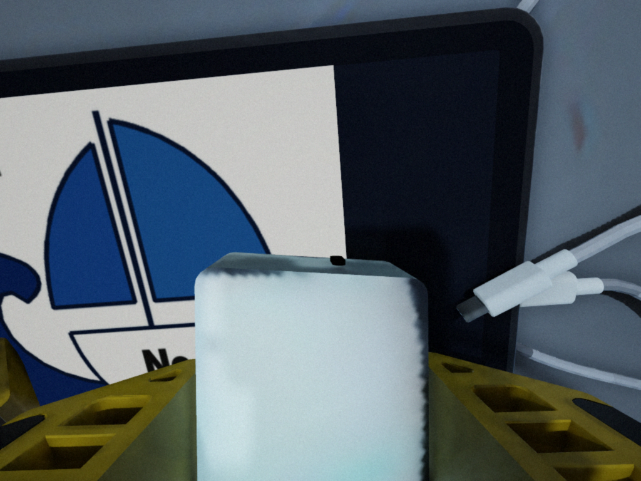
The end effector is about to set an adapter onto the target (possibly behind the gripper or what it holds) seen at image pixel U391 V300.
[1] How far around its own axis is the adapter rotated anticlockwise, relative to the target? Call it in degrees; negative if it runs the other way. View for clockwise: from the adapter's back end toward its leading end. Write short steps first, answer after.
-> Across its leading end, its midline runs from (219, 349) to (400, 346)
Matched to the target, that would run from (220, 360) to (400, 336)
So it's rolled about 7° clockwise
Answer: -7
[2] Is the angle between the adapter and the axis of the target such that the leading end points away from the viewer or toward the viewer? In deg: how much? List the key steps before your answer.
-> Leading end at (312, 348)
20 mm back along its center line: (316, 383)
If it were straight, that would be at (309, 399)
The difference has a component of 13.6 px toward the viewer
At about 3.59 px/mm, that's 13.6 / 3.59 = 3.8 mm
Its back end leans asin(3.8 / 20) = 11° that way, so its leading end points away from the viewer
Answer: 11 degrees away
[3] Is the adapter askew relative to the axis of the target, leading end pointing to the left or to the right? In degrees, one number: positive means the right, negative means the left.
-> -6
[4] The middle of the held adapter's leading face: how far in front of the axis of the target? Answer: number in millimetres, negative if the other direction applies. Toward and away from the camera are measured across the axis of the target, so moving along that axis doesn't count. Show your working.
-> Leading end at (312, 348), target at (391, 300)
Gap along the axis ≈ 17.9 mm
Pushed straight on, it lands at (313, 316)
Its miss has a component of 4.1 px away from the viewer
Scale that way ≈ 2.68 px/mm
Offset = 4.1 / 2.68 = 1.5 mm
Answer: -1.5
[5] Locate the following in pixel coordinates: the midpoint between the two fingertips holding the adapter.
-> (313, 372)
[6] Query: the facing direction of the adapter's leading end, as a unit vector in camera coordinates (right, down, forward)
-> [-0.07, -0.10, 0.99]
